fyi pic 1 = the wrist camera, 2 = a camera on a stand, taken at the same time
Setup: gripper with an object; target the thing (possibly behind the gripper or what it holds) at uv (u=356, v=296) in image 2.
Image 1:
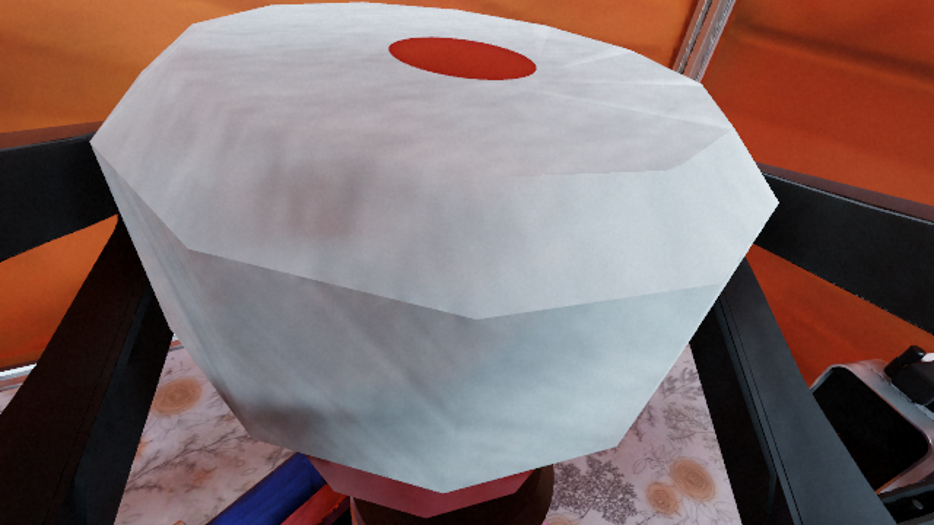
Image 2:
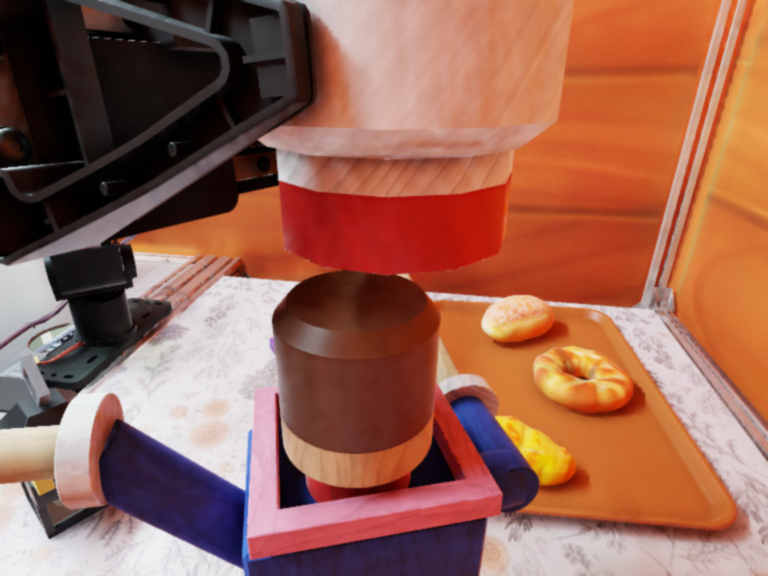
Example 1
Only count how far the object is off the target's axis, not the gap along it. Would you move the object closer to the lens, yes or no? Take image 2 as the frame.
Yes
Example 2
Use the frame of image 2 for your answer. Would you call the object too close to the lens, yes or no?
No
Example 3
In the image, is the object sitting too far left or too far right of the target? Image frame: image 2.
Right
